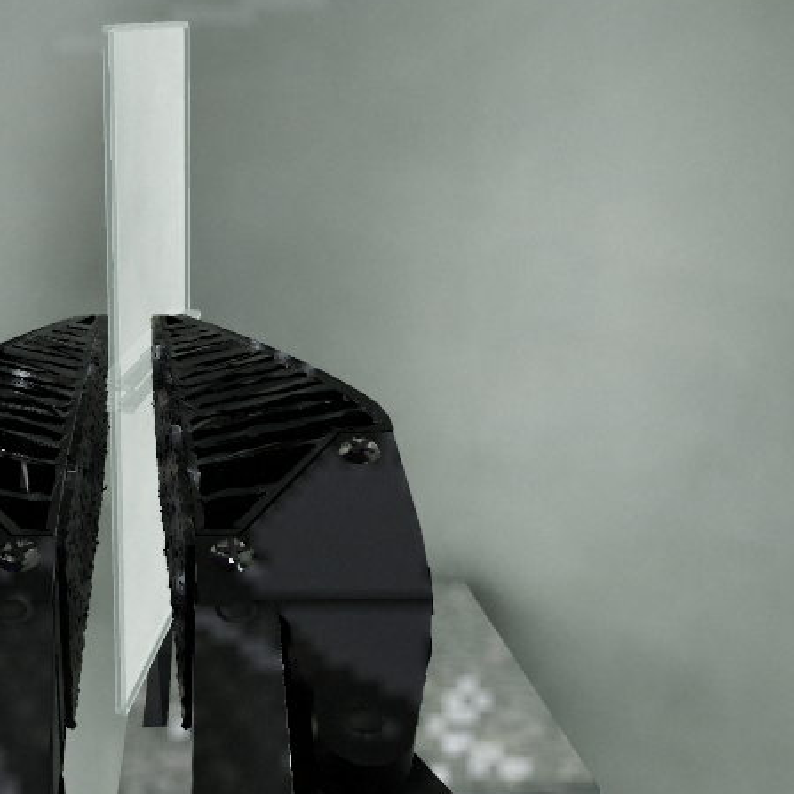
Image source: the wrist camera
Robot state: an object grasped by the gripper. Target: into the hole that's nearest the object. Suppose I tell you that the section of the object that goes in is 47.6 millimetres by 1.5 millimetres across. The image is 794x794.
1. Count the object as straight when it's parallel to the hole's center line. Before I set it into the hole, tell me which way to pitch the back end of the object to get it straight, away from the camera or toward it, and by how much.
Away from the camera by 8.0°
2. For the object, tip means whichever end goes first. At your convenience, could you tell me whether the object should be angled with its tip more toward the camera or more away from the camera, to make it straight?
Toward
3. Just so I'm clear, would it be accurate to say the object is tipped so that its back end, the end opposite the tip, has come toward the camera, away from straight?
Yes
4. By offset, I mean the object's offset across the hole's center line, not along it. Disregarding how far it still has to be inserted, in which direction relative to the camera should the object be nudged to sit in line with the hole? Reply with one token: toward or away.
away
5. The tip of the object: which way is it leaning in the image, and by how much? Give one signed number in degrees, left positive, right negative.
3.4°
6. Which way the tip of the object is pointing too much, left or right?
It points too much to the left.
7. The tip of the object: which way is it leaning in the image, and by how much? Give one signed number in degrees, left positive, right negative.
3.4°
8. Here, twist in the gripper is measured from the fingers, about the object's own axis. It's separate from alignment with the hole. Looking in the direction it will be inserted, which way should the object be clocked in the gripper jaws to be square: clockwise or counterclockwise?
Counterclockwise
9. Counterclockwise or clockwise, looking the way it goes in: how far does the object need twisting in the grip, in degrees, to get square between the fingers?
counterclockwise, 14.9 degrees
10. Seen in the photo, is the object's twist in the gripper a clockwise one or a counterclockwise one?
It's a clockwise twist.
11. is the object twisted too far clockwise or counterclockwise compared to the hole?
clockwise
